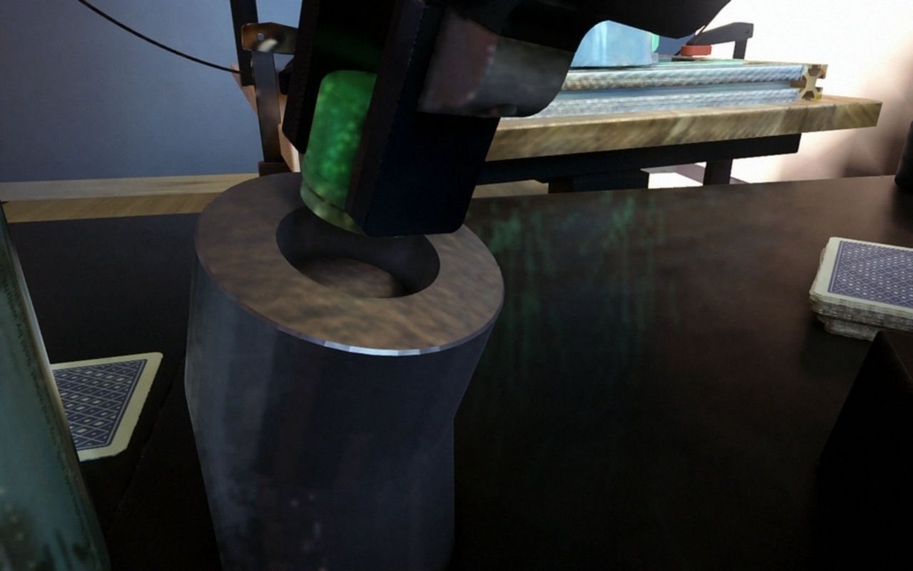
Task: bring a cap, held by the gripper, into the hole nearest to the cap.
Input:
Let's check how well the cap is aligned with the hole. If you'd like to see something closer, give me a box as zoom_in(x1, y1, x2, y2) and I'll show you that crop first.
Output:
zoom_in(170, 90, 520, 440)
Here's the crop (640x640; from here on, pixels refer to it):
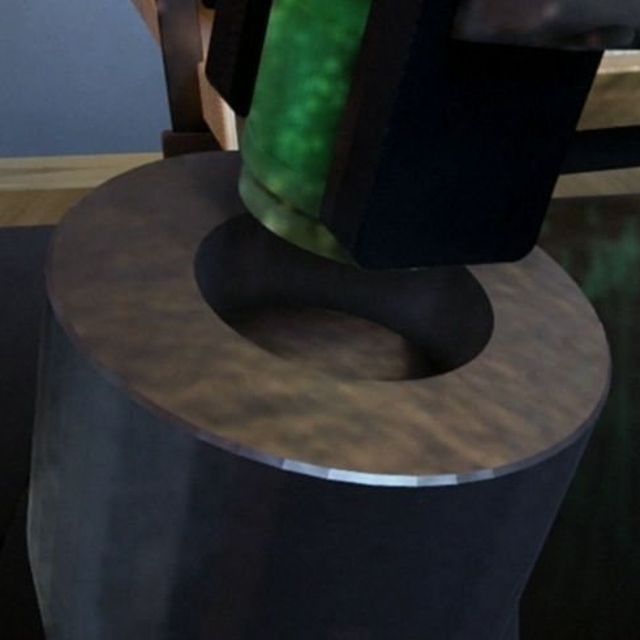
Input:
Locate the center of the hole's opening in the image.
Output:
(349, 285)
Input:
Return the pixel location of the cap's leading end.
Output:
(354, 209)
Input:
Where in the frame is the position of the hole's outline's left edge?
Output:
(197, 247)
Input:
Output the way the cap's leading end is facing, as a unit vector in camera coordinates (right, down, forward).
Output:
[-0.31, 0.80, 0.52]
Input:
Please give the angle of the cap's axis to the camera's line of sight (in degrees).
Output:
63°
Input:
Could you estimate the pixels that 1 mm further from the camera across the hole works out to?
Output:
5.2
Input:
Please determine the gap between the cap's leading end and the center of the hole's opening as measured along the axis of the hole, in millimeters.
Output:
2.9 mm
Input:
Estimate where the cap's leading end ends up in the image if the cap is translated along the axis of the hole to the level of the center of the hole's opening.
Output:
(348, 231)
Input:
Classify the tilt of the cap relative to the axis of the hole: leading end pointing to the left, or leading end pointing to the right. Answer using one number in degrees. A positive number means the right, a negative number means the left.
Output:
-1
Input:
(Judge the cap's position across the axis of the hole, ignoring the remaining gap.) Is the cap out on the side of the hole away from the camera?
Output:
Yes
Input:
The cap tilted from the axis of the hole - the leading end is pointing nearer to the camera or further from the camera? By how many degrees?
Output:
Nearer, 1°
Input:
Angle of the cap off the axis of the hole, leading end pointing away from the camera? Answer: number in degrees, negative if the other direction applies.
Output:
-1
